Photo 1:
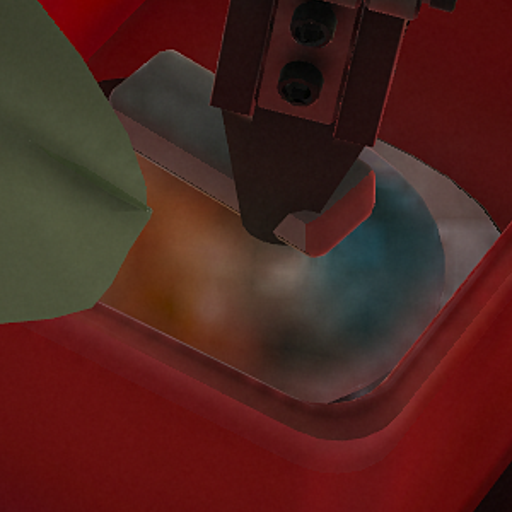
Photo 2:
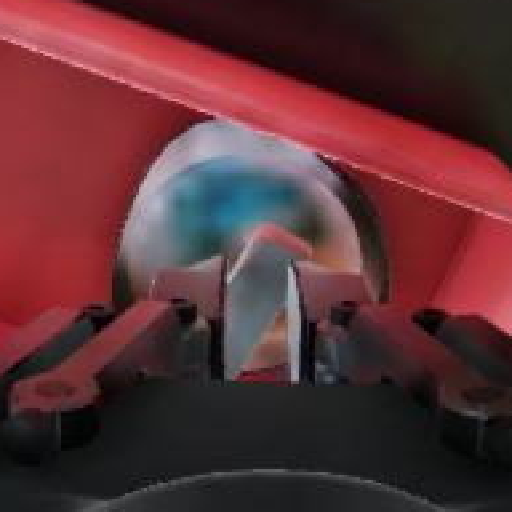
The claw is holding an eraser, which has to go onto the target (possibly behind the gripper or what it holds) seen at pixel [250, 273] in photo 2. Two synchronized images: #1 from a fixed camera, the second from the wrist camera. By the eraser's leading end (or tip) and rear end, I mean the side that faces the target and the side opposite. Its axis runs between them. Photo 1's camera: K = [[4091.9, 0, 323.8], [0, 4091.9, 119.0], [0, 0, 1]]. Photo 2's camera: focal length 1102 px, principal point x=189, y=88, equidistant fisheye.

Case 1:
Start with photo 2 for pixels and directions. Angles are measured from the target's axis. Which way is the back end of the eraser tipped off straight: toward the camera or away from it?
The back end is tipped away from the camera.

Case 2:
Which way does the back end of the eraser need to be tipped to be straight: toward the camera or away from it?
The back end needs to be tipped toward the camera.
